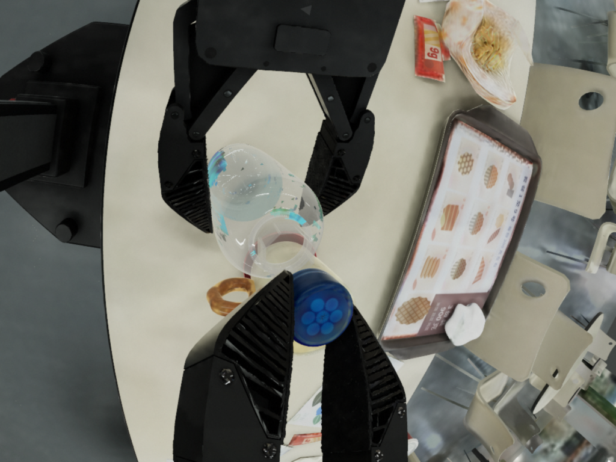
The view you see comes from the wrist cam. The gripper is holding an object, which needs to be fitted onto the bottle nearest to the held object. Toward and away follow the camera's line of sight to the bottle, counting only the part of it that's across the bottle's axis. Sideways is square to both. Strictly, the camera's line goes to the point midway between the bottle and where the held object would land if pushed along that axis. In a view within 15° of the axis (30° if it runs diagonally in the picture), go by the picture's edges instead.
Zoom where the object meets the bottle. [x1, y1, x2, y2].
[190, 170, 380, 360]
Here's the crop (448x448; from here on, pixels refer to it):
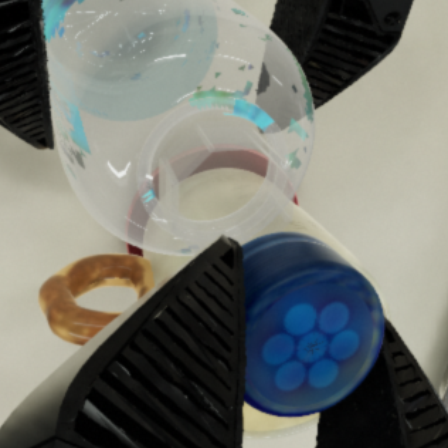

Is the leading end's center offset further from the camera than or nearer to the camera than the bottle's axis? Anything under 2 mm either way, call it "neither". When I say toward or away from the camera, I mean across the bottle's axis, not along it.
further

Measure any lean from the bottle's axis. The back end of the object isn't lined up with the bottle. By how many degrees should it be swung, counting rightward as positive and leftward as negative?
-6°

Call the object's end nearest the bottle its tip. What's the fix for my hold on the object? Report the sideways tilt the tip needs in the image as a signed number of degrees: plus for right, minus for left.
6°

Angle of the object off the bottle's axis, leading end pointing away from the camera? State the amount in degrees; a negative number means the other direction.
5

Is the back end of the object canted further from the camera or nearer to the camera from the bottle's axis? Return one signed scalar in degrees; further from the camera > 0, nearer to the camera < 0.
-5

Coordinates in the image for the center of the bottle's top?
(234, 202)

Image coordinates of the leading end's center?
(275, 307)

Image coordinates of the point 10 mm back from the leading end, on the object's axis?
(296, 330)

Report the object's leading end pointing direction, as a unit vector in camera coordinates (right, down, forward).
[-0.38, -0.22, 0.90]

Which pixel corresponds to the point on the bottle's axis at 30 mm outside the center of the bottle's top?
(288, 284)

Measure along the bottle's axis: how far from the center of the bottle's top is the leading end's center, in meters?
0.0095 m

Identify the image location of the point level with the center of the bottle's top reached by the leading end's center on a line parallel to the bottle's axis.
(260, 282)

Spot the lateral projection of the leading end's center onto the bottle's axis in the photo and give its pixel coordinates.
(249, 225)
